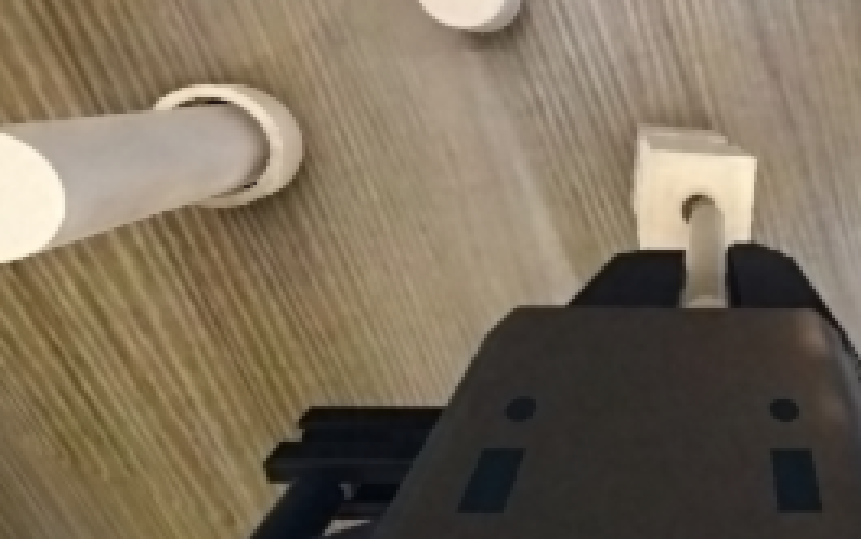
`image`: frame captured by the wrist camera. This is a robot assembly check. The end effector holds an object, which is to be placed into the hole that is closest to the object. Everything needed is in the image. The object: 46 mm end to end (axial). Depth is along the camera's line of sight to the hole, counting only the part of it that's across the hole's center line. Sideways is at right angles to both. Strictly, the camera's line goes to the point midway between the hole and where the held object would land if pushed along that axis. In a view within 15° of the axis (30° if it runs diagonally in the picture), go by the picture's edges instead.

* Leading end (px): [707, 219]
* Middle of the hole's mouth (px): [699, 210]
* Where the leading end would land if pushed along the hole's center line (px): [700, 209]
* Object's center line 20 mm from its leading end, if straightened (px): [721, 241]

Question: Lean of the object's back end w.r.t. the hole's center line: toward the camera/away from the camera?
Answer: Away

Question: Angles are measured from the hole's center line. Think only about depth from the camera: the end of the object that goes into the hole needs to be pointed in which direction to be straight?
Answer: Away from the camera

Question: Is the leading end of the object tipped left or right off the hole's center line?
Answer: Right

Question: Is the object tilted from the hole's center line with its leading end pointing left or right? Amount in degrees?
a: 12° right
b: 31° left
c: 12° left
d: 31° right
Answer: a
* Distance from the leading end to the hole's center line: 0.07 cm
